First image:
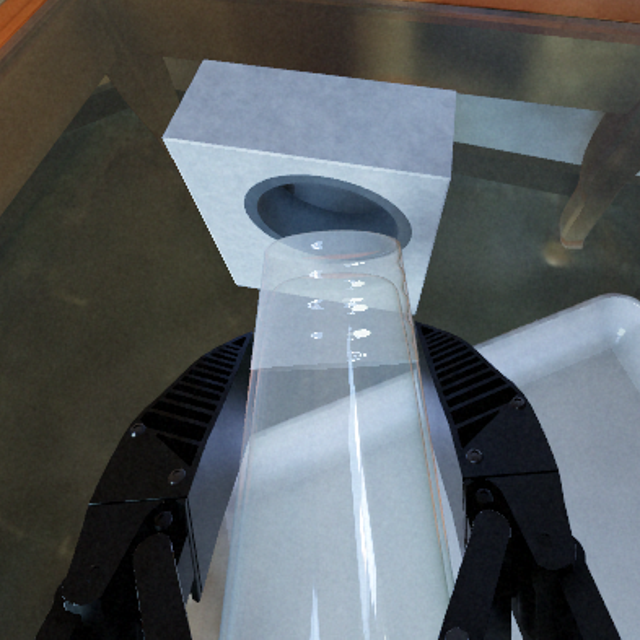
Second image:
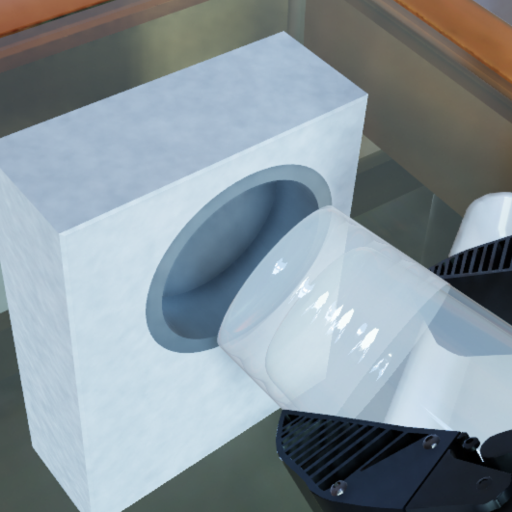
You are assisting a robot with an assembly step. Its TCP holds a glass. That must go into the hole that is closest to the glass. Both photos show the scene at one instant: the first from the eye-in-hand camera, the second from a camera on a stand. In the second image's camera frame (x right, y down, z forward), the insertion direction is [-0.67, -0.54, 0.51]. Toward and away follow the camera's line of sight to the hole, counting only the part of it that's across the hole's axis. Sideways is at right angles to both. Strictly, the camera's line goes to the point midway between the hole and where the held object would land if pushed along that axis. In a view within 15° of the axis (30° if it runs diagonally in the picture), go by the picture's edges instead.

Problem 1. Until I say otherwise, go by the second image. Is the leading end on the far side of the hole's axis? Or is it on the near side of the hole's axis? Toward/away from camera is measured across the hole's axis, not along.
Far side

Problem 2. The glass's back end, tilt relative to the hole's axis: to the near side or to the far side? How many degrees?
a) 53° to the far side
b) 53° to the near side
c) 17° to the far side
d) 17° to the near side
c

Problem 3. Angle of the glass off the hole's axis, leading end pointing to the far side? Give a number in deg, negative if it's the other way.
-17

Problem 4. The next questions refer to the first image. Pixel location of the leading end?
(333, 246)

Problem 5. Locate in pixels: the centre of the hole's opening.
(327, 222)

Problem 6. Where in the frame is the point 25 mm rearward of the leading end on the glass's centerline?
(334, 319)

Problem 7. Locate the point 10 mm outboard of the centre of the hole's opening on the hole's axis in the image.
(321, 247)

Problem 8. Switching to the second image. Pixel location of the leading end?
(276, 274)

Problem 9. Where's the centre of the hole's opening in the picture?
(244, 261)

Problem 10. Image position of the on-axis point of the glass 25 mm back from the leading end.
(345, 331)

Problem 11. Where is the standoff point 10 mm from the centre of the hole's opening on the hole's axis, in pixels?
(267, 283)

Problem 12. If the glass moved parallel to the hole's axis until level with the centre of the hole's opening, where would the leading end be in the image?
(256, 255)

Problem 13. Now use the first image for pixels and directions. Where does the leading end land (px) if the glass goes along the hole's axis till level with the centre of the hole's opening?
(337, 224)

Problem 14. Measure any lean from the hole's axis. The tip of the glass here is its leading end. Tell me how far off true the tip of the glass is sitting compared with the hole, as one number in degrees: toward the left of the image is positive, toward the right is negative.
14°

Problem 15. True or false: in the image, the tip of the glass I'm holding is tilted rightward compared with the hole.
False

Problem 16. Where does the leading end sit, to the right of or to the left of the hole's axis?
Right

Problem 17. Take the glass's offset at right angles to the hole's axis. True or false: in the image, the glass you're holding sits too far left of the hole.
False
